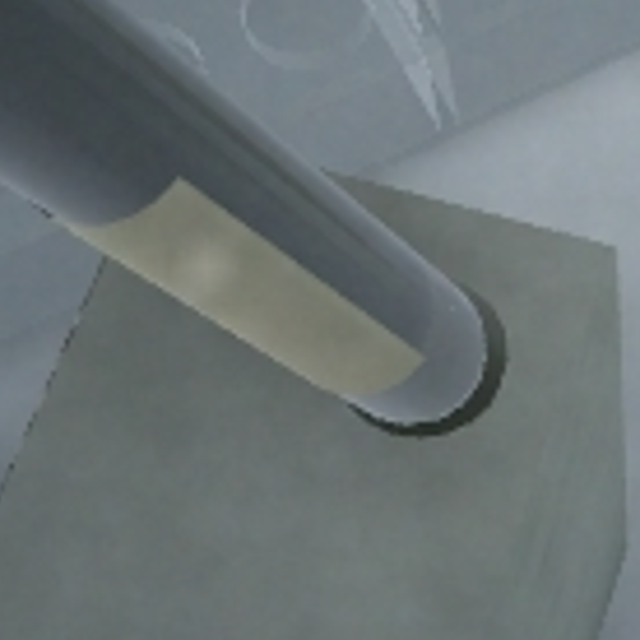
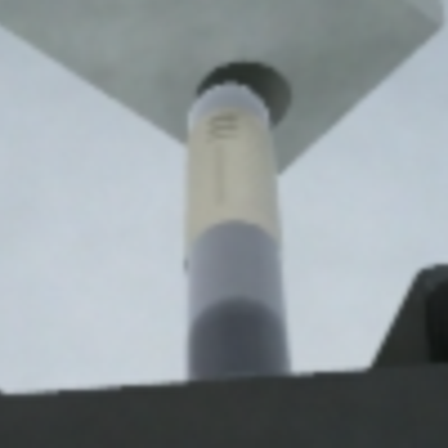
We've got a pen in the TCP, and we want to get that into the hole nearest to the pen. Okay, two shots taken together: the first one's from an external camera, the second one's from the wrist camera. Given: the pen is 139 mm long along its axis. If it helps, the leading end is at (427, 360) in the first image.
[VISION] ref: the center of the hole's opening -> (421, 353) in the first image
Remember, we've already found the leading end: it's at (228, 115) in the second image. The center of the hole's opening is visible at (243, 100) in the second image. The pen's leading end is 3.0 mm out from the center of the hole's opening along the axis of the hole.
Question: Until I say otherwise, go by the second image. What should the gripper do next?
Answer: Tilt the pen's back end 17 degrees away from the camera, pivoting on its leading end. Shift the pen 1.9 mm right. Then slide it straight in.
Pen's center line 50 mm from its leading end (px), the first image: (36, 75)
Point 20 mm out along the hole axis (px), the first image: (389, 214)
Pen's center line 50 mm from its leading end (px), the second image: (235, 292)
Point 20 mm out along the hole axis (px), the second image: (251, 206)
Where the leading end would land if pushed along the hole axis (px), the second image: (227, 100)
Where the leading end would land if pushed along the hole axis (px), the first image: (431, 378)
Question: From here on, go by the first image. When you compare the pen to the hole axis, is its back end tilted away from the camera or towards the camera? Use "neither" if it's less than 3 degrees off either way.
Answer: Towards
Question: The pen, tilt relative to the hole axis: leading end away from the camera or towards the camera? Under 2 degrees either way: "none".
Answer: Away
